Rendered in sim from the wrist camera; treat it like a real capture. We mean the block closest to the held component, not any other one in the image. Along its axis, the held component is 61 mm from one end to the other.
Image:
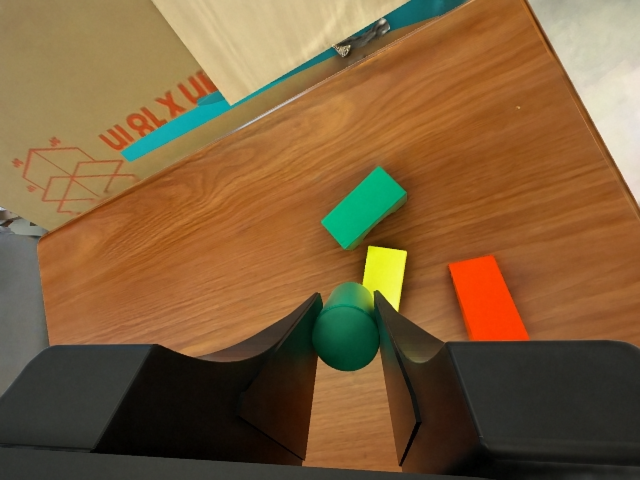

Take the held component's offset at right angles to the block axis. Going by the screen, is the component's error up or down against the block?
The error is down on the screen.
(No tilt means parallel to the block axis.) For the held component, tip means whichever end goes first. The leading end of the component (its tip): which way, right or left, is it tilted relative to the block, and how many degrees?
Left, 10°
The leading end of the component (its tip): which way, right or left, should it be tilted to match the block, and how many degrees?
Right, 10°
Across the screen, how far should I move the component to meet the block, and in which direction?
16.7 mm to the right
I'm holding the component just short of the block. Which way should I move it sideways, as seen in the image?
Right.
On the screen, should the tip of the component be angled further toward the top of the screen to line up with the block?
No
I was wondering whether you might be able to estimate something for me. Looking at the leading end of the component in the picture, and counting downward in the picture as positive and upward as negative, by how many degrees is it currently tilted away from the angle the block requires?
-5°
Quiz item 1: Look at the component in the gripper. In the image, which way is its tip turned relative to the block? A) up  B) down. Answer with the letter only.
A
